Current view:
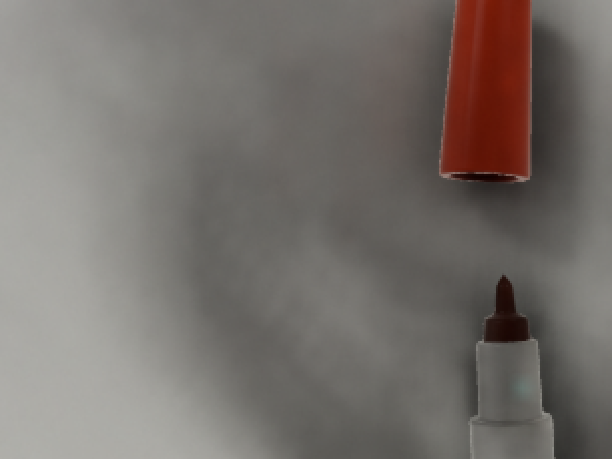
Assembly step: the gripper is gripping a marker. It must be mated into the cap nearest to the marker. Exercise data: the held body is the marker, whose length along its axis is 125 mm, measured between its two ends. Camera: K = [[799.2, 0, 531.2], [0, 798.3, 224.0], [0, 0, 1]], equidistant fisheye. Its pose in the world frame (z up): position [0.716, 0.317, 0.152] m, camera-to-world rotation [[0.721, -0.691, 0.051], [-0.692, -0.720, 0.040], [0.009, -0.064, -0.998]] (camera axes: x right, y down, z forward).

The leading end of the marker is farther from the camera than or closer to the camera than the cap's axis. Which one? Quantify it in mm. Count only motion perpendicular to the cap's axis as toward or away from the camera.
Unclear from this view: somewhere between 9.0 mm closer and 5.0 mm farther. I'd look again from closer, or from another side.
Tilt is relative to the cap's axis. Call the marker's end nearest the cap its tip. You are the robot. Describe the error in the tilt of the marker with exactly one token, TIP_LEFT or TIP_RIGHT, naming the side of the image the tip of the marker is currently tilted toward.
TIP_LEFT
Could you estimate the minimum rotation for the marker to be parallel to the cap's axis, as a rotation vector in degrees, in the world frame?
[0, 0, -5]
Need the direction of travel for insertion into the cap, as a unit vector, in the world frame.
[0.72, 0.69, 0.00]
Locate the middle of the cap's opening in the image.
(484, 178)
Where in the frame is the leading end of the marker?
(503, 273)
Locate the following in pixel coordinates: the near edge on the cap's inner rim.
(484, 174)
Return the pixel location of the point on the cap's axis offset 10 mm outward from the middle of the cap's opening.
(481, 233)
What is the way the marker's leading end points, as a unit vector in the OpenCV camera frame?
[-0.05, -1.00, 0.06]
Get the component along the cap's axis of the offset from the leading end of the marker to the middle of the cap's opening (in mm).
17.0
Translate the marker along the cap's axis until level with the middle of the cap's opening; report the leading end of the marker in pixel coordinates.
(507, 178)
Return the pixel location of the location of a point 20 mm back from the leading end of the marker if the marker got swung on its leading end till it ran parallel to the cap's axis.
(498, 384)
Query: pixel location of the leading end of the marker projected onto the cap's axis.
(480, 272)
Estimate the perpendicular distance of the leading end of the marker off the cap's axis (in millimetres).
4.2
